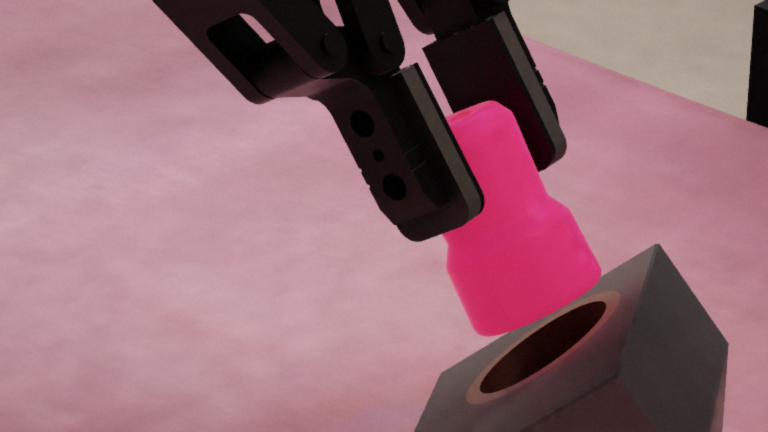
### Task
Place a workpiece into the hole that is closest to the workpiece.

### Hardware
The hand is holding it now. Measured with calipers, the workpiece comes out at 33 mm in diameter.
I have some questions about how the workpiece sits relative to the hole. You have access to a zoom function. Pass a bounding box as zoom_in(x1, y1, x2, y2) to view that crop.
zoom_in(340, 42, 730, 432)
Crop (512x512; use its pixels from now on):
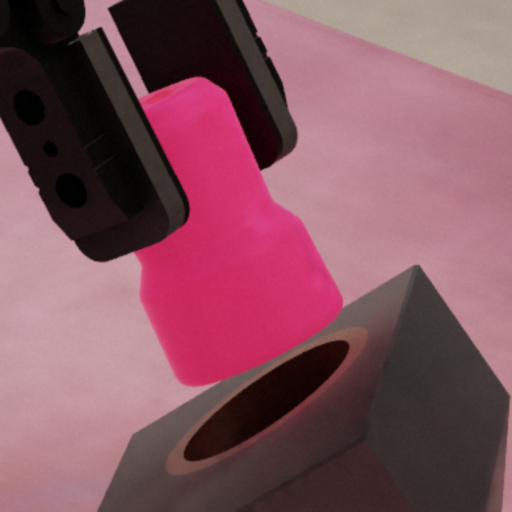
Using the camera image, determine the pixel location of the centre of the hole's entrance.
(266, 400)
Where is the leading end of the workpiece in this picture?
(264, 348)
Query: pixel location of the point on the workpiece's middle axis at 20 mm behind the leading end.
(214, 248)
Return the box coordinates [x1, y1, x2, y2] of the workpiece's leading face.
[182, 305, 346, 391]
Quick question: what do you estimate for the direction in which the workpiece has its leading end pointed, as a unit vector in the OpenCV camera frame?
[0.45, 0.89, 0.11]
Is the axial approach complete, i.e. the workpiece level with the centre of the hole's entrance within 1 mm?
No
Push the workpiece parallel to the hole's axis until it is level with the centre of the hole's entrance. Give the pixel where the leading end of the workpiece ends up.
(290, 384)
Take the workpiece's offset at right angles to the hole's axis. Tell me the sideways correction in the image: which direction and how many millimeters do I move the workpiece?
Left, 5 mm
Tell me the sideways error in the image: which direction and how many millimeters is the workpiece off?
Right, 5 mm
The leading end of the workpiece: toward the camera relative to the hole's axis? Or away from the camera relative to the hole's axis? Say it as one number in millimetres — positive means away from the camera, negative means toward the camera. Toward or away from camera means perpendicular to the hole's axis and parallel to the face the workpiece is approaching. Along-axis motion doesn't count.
-1
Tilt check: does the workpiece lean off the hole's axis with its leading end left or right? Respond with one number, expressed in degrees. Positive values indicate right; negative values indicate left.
-9
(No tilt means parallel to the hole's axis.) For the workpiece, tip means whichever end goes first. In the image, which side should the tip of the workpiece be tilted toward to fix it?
Right
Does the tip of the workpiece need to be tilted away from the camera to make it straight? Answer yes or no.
yes
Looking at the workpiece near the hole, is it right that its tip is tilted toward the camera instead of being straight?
Yes
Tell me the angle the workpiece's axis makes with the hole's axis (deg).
9
